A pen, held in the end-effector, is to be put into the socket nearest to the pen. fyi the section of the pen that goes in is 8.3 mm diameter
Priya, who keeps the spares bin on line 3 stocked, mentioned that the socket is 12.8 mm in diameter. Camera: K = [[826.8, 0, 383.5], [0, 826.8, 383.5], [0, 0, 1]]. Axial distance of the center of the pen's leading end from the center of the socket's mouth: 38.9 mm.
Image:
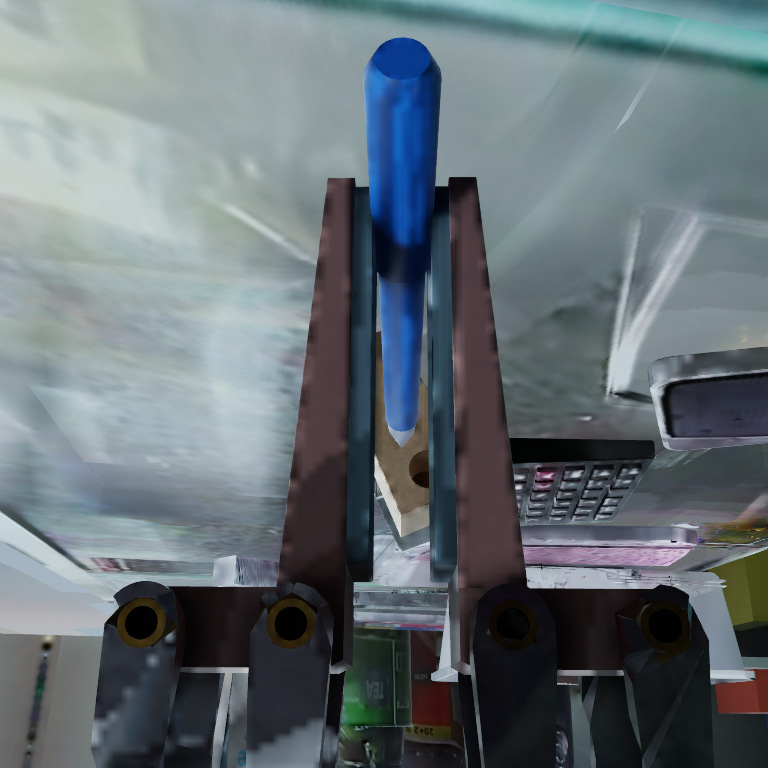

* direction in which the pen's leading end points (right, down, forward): [0.02, 0.41, 0.91]
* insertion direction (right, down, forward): [0.02, 0.38, 0.93]
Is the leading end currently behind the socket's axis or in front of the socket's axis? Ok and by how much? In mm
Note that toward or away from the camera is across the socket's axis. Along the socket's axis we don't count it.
5.3 mm in front
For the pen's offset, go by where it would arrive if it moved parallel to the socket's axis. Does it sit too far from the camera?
No.
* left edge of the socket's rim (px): (408, 467)
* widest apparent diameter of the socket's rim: 40 px
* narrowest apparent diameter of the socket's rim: 38 px
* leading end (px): (401, 445)
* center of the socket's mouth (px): (428, 468)
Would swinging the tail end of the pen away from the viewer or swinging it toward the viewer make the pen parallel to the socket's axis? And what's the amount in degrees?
2° toward
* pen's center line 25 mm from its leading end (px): (401, 411)
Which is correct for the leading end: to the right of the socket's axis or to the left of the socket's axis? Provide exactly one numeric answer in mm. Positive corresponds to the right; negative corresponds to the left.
-8.4
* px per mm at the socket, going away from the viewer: 3.0
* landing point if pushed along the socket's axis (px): (401, 483)
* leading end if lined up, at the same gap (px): (432, 429)
